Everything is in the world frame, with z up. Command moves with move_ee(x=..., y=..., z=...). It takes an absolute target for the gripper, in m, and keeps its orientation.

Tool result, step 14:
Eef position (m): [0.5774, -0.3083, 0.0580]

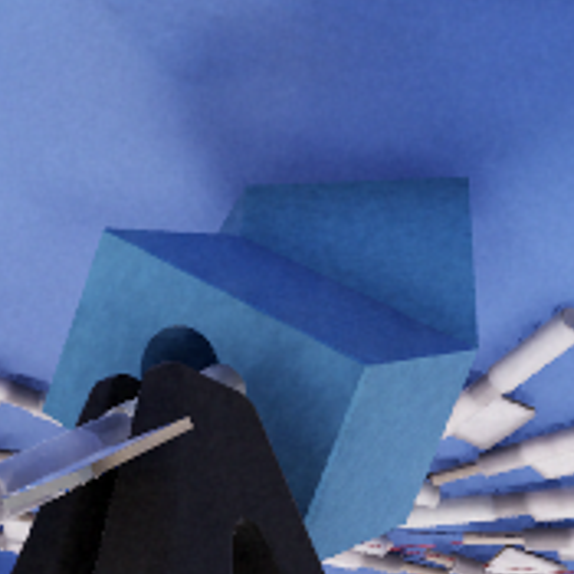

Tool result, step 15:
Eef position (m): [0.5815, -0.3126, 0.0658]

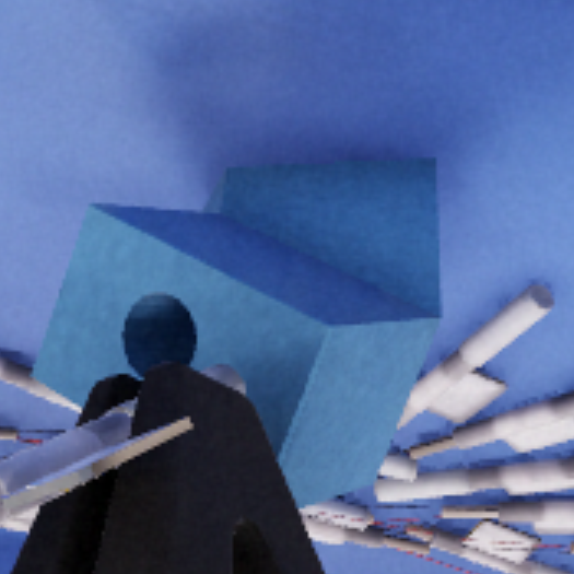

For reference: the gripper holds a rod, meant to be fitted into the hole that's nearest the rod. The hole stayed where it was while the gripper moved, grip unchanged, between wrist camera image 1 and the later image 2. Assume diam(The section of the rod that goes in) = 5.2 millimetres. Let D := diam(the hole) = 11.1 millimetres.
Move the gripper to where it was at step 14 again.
move_ee(x=0.5774, y=-0.3083, z=0.0580)
